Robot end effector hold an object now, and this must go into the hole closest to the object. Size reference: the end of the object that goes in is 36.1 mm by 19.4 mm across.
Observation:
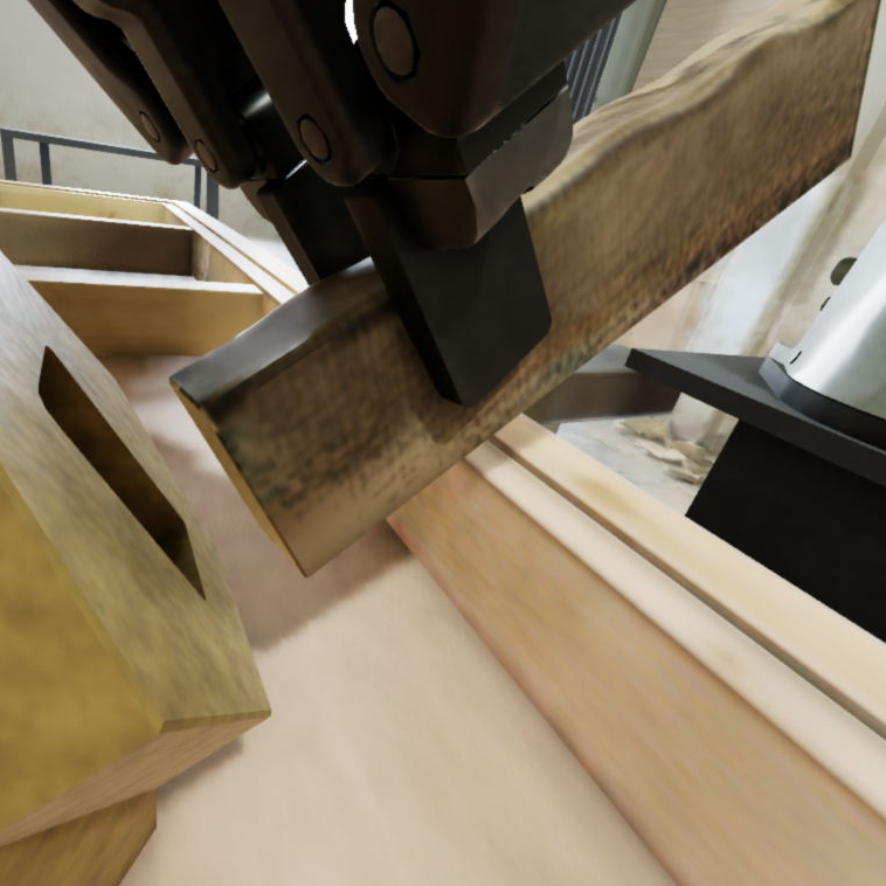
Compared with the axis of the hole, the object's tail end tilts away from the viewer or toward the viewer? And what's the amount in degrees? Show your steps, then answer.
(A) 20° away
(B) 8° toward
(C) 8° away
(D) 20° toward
Leading end at (237, 481)
50 mm back along its center line: (462, 325)
If it were straight, that would be at (493, 334)
The difference has a component of 19.3 px away from the viewer
At about 2.63 px/mm, that's 19.3 / 2.63 = 7.3 mm
Its tail end leans asin(7.3 / 50) = 8° that way, so its leading end points toward the viewer
So: C

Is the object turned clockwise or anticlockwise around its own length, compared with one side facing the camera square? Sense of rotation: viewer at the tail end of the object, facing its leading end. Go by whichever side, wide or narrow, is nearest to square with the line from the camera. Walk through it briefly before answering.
Across its leading end, its midline runs from (181, 391) to (281, 552)
Square to the camera, that would run from (172, 389) to (301, 571)
So it's rolled about 33° anticlockwise
So: Anticlockwise

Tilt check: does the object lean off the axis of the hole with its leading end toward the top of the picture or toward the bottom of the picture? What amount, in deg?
Down, 4°

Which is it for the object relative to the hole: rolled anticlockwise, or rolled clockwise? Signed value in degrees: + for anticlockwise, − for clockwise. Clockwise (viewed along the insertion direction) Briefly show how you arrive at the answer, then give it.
Across its leading end, its midline runs from (181, 391) to (281, 552)
Matched to the hole, that would run from (181, 392) to (281, 552)
So it's rolled about 0°
So: 0

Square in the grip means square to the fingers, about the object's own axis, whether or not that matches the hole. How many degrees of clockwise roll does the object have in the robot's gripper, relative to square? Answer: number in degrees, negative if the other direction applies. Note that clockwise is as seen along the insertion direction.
3

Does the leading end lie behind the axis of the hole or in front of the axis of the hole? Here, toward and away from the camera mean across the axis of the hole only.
Behind

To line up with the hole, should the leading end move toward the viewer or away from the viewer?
Toward
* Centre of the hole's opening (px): (129, 476)
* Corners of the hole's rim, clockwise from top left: (46, 341), (184, 522), (207, 603), (35, 398)
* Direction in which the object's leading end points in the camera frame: [-0.79, 0.57, -0.23]

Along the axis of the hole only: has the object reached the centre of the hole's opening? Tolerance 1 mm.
No
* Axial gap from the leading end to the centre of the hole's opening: 12.4 mm
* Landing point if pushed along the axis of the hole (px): (169, 520)
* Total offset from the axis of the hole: 12.3 mm
